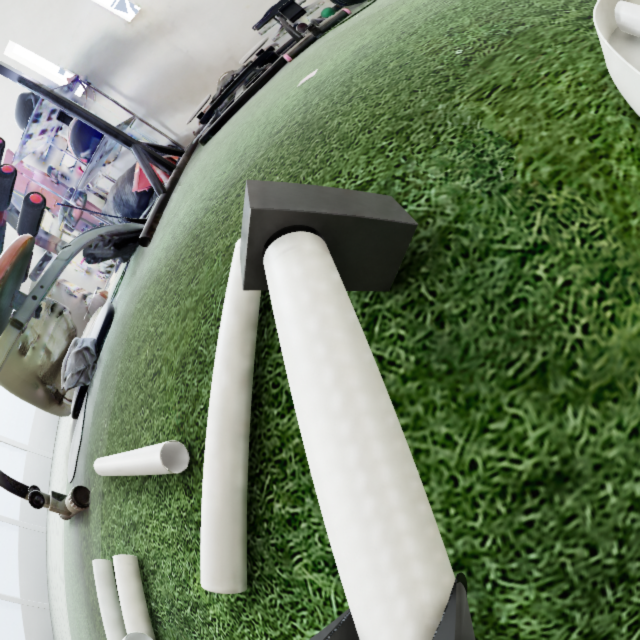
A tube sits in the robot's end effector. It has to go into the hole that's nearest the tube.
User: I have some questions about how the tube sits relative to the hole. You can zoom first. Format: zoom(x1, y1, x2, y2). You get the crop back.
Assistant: zoom(150, 170, 440, 460)
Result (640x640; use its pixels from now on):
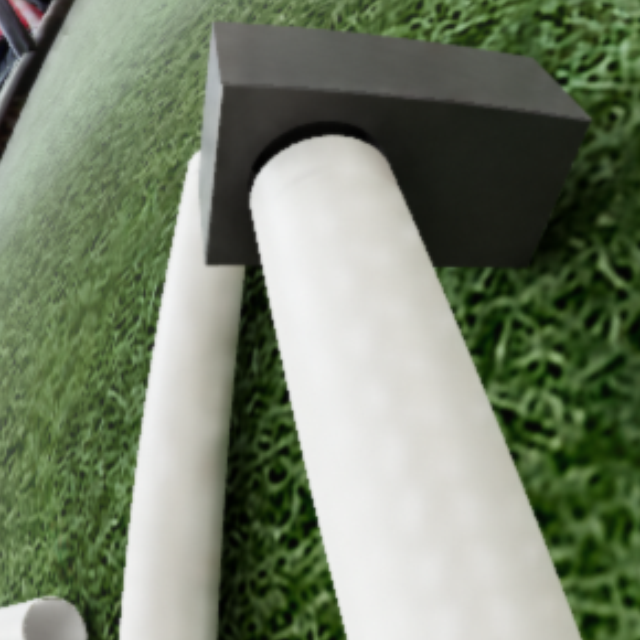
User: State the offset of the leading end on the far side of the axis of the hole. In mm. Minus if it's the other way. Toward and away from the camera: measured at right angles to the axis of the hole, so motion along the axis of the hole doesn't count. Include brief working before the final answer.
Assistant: Leading end at [322, 194], hole at [319, 184]
Gap along the axis ≈ 4.1 mm
Pushed straight in, it lands at [318, 182]
Its miss has a component of 2.0 px nearer to the camera
Scale that way ≈ 3.88 px/mm
Offset = 2.0 / 3.88 = 0.5 mm
Answer: -0.5
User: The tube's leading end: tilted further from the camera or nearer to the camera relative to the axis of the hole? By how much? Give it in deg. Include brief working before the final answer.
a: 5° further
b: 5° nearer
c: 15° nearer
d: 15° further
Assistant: Leading end at [322, 194]
50 mm back along its center line: [385, 397]
If it were straight, that would be at [382, 381]
The difference has a component of 17.1 px further from the camera
At about 3.84 px/mm, that's 17.1 / 3.84 = 4.5 mm
Its tail end leans asin(4.5 / 50) = 5° that way, so its leading end points nearer to the camera
Answer: b
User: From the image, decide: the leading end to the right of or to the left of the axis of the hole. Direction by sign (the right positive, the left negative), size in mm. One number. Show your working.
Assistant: Leading end at [322, 194], hole at [319, 184]
Gap along the axis ≈ 4.1 mm
Pushed straight in, it lands at [318, 182]
Its miss has a component of 0.5 px to the left
Scale that way ≈ 4.81 px/mm
Offset = 0.5 / 4.81 = 0.1 mm
Answer: -0.1
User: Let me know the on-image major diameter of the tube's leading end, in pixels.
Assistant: 145 px
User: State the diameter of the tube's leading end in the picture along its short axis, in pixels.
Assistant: 108 px
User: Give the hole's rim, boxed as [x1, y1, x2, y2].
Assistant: [247, 121, 389, 241]
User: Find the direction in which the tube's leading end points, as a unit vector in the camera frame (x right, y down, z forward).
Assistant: [-0.25, -0.77, 0.59]
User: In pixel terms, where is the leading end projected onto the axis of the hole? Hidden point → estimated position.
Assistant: [323, 195]
